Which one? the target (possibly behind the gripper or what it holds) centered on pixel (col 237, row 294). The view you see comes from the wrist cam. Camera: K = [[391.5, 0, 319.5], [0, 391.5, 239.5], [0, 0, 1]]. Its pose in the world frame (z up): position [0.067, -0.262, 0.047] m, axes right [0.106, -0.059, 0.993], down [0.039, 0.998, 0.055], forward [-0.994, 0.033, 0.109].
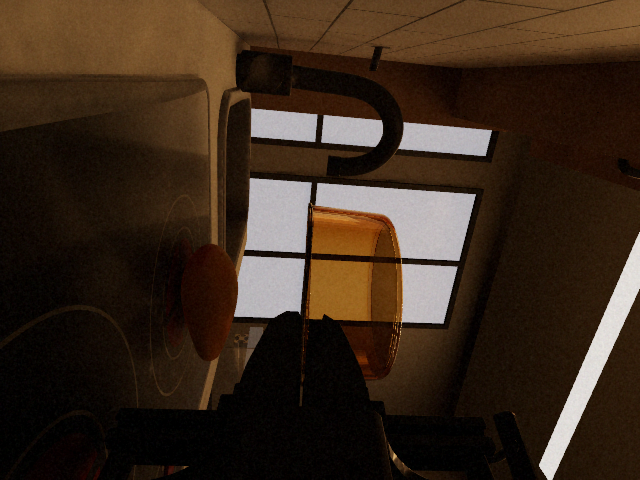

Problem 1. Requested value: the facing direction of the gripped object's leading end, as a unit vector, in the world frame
[-0.06, 0.01, -1.00]
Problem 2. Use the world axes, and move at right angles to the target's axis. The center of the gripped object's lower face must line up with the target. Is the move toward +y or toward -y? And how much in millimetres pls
3 mm +y
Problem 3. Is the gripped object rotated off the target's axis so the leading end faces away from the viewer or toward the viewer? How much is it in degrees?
4 degrees away
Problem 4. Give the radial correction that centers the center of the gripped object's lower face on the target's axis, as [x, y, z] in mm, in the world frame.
[-2.2, 2.7, 0.0]
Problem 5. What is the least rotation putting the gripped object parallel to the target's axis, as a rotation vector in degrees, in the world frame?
[-1, -4, 0]
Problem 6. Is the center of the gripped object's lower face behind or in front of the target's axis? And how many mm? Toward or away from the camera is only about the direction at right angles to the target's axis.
Can't tell exactly from this view: somewhere between 18 mm in front and 4 mm behind. I'd look again from closer, or from another side.
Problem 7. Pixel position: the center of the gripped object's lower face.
x=304, y=291
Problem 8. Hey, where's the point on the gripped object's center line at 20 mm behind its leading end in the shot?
x=346, y=293
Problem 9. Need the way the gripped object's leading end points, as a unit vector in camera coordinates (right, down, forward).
[-1.00, -0.04, -0.04]
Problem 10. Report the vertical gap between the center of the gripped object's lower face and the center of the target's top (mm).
32
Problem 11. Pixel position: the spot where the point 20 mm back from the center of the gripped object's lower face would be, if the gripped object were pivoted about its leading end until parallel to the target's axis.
x=345, y=293
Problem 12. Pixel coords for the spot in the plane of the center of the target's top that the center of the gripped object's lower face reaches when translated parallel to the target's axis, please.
x=237, y=289
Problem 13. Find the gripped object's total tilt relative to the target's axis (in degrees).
4
